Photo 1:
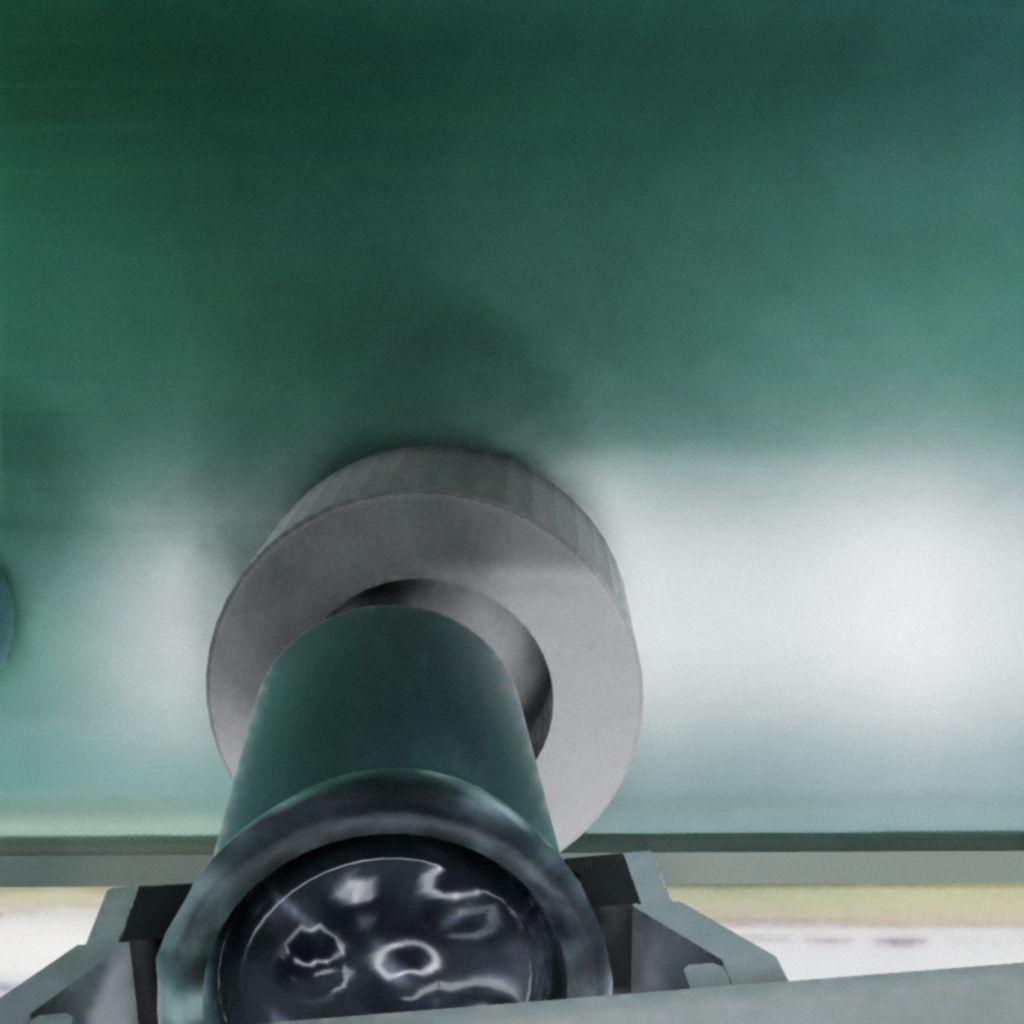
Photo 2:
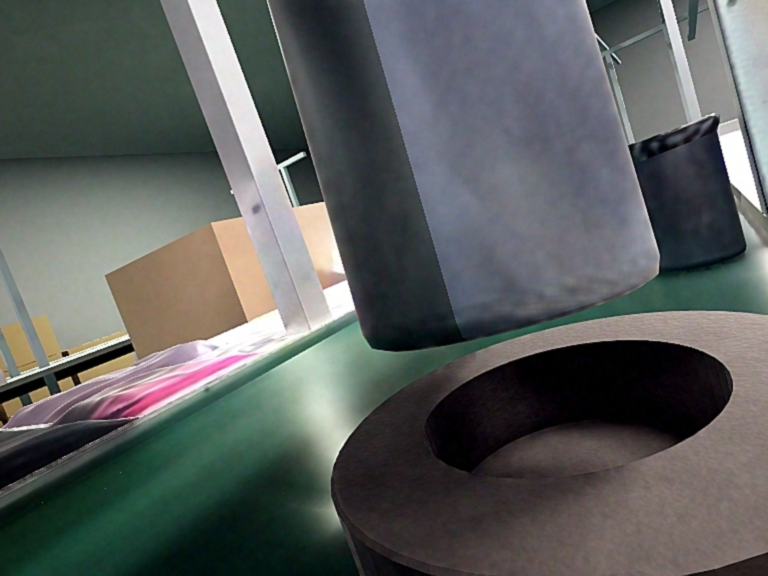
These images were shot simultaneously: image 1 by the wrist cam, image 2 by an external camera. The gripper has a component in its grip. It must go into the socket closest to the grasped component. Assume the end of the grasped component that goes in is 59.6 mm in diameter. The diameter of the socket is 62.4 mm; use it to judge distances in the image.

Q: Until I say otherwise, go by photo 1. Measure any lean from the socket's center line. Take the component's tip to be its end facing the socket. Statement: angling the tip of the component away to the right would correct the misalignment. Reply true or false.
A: true
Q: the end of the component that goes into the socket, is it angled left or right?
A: left
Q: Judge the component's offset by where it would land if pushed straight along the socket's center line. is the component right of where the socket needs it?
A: no
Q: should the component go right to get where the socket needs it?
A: yes
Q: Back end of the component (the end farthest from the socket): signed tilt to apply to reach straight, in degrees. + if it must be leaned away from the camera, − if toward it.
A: 3°
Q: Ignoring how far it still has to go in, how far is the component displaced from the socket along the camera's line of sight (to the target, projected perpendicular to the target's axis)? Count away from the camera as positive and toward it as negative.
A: -2.3 mm
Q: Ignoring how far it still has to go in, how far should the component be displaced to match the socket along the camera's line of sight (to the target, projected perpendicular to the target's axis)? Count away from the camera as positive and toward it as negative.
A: +2.3 mm
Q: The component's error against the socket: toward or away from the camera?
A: Toward
